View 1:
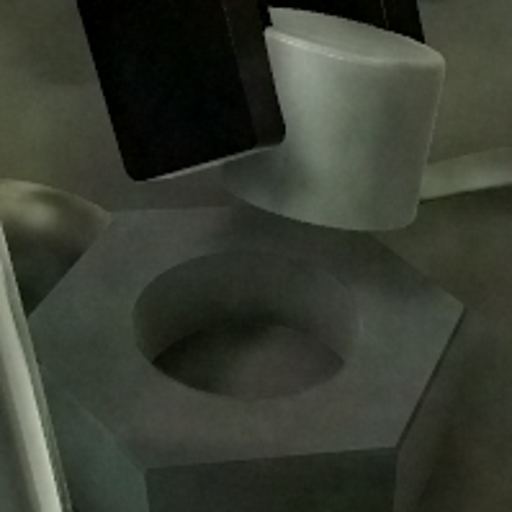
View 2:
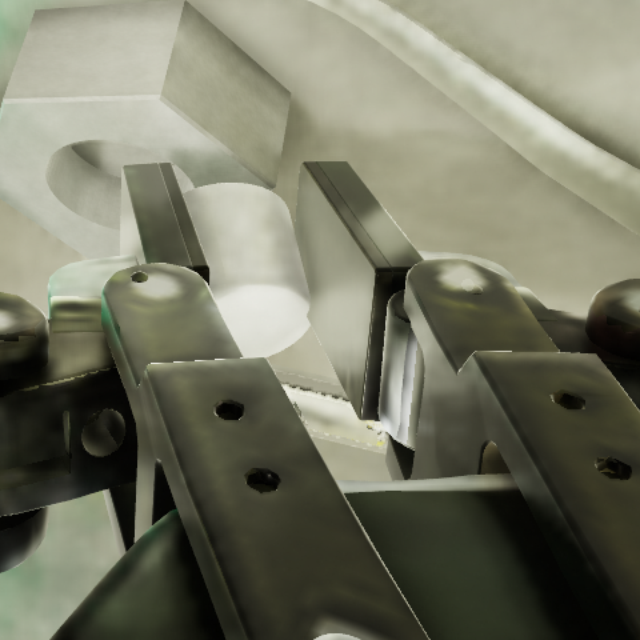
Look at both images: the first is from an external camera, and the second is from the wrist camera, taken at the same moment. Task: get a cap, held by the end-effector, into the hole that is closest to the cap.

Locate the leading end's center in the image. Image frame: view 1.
(318, 195)
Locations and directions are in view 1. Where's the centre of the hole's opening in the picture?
(247, 319)
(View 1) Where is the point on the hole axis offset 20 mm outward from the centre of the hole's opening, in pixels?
(242, 161)
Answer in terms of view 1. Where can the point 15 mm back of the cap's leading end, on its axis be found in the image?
(341, 63)
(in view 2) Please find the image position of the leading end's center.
(215, 228)
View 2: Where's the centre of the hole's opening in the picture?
(120, 188)
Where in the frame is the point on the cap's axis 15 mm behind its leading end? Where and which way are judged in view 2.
(233, 309)
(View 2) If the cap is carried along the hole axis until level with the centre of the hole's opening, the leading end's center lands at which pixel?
(222, 195)
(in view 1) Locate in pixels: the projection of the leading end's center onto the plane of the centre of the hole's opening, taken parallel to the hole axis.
(317, 241)
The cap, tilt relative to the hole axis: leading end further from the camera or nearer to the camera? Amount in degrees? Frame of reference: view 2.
further, 6°
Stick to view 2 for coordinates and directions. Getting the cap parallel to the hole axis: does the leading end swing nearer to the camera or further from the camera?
nearer
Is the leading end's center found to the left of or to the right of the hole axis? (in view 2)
right
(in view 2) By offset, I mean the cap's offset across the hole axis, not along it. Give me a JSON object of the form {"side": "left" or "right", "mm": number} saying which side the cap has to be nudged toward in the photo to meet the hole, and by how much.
{"side": "left", "mm": 16}
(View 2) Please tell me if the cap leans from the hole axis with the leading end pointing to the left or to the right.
left
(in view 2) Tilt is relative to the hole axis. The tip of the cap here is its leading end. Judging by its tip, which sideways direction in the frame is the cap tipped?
Left
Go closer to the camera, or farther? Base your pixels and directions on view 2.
Farther.
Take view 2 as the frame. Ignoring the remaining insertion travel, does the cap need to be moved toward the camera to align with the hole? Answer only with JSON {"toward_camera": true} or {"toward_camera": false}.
{"toward_camera": false}
